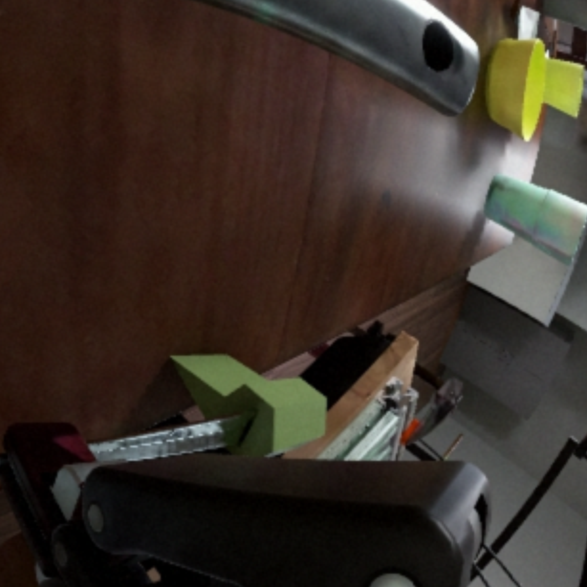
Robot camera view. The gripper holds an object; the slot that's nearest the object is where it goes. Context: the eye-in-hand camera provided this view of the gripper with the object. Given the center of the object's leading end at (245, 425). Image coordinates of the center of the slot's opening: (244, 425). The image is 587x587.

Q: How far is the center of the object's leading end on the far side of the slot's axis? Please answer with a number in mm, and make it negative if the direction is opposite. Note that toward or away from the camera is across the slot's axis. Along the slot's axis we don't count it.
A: -1.5
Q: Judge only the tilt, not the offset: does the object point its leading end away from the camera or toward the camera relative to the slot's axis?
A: away
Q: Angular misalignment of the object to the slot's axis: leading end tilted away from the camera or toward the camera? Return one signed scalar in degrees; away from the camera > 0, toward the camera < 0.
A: +5
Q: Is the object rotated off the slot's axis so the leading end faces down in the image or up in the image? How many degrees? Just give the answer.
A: 0°
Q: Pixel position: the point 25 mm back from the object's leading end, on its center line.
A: (209, 433)
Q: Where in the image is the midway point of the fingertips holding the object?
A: (34, 446)
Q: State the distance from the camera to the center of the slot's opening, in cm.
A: 19.1 cm
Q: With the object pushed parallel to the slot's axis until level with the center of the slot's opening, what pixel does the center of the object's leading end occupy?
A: (246, 425)
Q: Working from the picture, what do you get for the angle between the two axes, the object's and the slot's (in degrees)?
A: 5°
